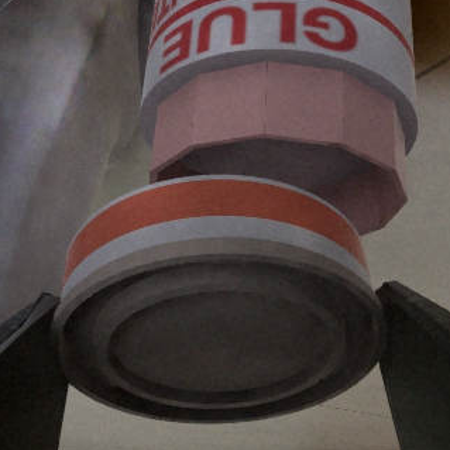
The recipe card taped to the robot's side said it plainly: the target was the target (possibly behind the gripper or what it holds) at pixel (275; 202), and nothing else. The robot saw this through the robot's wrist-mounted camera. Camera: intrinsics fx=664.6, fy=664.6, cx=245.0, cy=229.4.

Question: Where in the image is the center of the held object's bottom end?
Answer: (218, 277)
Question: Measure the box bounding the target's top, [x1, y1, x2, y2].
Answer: [147, 135, 406, 248]
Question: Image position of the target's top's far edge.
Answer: (268, 248)
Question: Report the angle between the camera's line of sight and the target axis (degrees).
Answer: 65°
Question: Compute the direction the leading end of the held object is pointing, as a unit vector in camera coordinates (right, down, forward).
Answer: [-0.06, -0.77, 0.64]
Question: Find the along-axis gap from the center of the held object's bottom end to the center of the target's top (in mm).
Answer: 18.8 mm
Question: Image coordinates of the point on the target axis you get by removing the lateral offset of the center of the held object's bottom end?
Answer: (272, 276)
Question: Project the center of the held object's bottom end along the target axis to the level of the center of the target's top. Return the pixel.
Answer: (223, 204)
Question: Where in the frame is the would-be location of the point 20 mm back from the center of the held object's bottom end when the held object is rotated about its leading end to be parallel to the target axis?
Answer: (212, 364)
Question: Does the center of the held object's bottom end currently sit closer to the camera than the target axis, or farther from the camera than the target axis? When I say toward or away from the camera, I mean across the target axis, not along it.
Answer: farther
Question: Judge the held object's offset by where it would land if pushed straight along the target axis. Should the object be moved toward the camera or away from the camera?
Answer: toward the camera
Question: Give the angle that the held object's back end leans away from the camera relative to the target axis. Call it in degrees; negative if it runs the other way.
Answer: -17
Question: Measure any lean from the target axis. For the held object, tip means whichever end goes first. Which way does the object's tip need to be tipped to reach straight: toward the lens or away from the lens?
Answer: Toward the lens, by 17°.
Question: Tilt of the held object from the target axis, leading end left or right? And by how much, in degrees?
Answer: left, 6°
